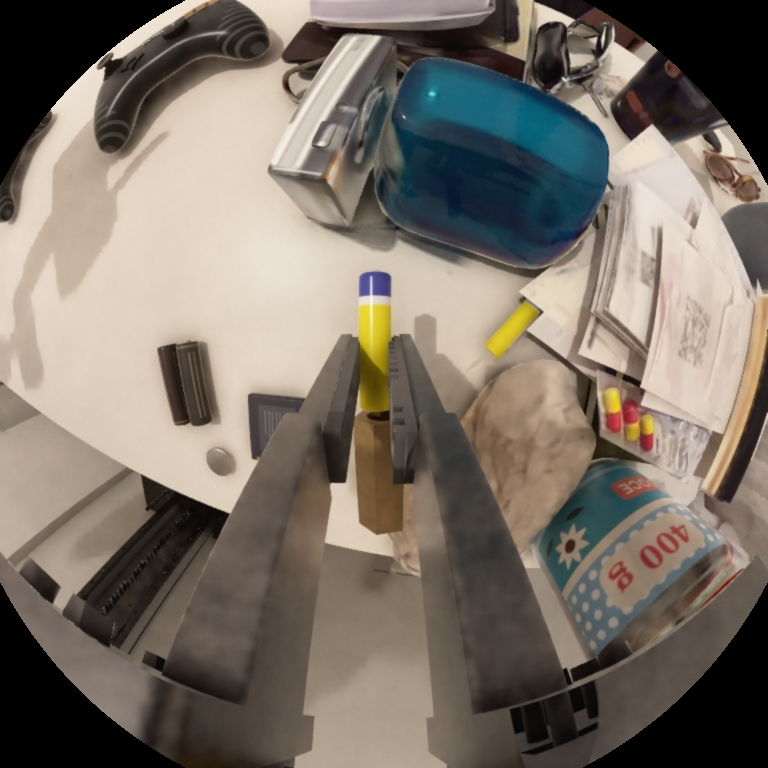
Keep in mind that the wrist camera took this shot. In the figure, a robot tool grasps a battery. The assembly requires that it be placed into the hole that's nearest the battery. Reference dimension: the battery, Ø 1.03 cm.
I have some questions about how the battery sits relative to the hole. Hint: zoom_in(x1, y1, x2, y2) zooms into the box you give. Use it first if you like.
zoom_in(300, 300, 460, 460)
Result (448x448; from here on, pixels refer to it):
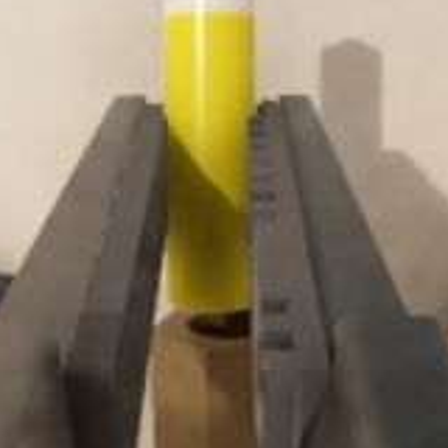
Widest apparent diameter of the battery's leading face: 90 px
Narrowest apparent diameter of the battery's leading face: 21 px
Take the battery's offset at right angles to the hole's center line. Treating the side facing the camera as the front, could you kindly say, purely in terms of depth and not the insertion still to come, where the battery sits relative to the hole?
In front of it
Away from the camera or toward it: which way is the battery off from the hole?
toward
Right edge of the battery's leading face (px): (255, 305)
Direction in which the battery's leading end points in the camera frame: [0.00, 0.99, 0.15]
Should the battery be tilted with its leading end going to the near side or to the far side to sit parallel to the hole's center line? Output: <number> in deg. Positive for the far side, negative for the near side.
4
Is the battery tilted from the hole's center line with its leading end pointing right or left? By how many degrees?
Left, 1 degree
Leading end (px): (210, 305)
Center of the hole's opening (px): (231, 323)
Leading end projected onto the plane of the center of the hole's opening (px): (211, 333)
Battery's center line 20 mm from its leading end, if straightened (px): (207, 131)
